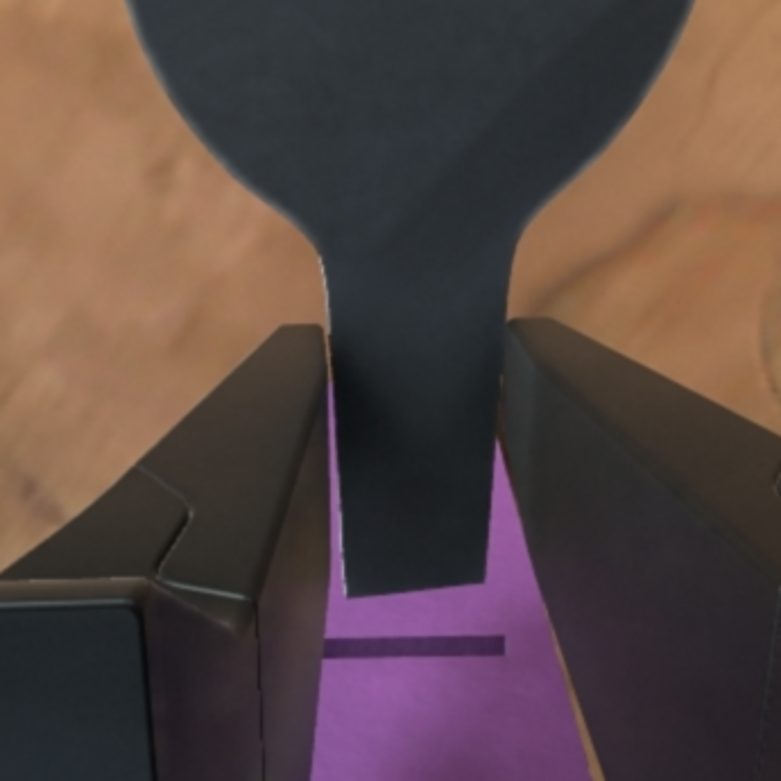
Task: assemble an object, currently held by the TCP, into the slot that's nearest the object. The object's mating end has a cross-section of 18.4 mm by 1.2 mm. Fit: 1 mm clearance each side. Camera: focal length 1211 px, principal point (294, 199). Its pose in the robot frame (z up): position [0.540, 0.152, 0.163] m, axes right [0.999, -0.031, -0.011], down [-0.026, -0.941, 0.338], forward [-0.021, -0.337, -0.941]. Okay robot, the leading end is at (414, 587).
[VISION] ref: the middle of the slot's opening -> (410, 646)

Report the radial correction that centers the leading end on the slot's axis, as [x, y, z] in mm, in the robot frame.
[0.1, 0.0, -6.3]
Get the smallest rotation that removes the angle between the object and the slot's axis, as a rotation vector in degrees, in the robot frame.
[0, 0, 0]
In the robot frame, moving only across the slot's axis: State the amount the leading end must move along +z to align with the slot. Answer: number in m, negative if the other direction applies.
-0.006
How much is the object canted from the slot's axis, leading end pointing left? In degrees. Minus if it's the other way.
0
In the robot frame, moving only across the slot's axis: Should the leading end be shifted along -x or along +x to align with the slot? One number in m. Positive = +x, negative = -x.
0.000
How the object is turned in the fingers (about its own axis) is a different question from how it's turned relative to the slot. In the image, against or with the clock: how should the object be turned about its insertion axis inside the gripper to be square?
with the clock
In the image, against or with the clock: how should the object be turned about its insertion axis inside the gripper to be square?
with the clock
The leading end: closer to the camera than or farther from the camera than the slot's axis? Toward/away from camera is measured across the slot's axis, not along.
Closer
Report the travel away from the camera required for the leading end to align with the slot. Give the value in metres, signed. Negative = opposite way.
0.006
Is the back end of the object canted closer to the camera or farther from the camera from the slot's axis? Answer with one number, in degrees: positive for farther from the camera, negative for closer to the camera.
0
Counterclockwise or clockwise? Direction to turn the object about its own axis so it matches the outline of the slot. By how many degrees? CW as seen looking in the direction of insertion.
8° clockwise
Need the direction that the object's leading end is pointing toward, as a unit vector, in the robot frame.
[-0.01, -1.00, -0.01]
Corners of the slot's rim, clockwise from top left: (314, 638), (505, 635), (509, 655), (314, 658)
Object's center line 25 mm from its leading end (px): (417, 357)
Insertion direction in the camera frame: [0.03, 0.94, 0.34]
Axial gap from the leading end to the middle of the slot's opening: 0.012 m
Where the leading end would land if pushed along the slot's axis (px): (414, 689)
